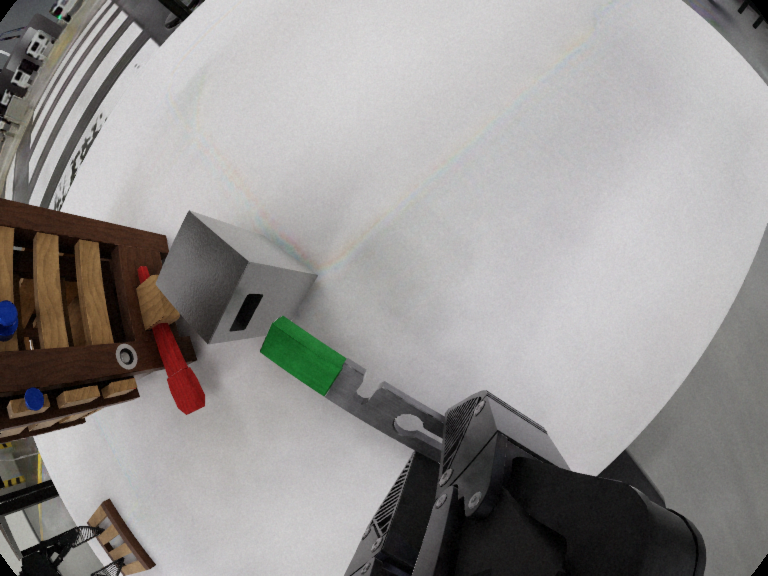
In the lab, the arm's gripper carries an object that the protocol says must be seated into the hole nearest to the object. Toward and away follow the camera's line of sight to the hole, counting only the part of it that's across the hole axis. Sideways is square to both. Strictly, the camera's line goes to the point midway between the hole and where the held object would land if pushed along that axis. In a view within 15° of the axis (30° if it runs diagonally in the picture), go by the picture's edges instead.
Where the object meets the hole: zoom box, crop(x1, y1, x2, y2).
crop(180, 220, 430, 470)
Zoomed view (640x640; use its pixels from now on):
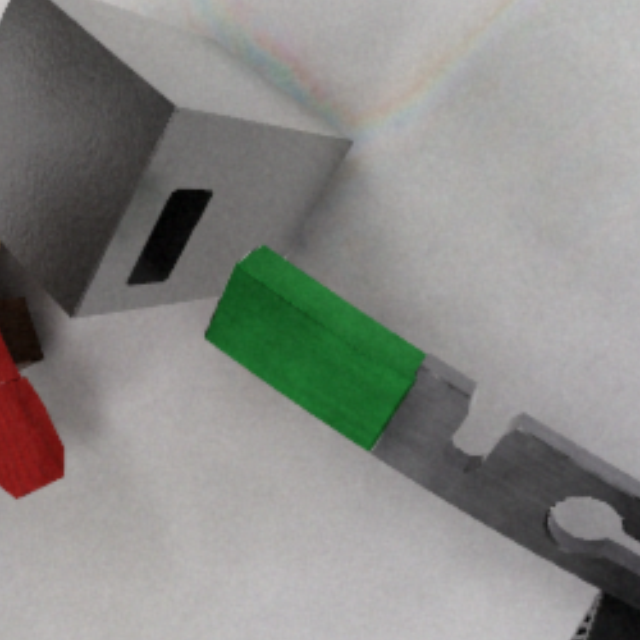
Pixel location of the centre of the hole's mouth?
(169, 237)
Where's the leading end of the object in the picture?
(231, 290)
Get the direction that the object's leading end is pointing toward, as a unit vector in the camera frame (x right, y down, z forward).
[-0.84, -0.54, 0.04]
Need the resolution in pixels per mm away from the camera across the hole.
2.7
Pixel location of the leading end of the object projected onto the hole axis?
(231, 291)
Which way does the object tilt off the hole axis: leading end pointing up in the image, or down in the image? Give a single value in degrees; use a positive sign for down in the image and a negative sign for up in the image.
4.8
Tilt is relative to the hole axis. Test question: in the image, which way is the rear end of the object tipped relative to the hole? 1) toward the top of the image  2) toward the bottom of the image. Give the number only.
1
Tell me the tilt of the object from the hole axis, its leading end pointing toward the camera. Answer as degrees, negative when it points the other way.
9.0
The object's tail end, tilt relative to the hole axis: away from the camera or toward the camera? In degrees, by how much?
away, 9.0°
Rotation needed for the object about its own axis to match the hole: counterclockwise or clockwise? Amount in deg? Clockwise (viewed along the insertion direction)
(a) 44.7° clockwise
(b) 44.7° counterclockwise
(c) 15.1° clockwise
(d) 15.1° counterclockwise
c
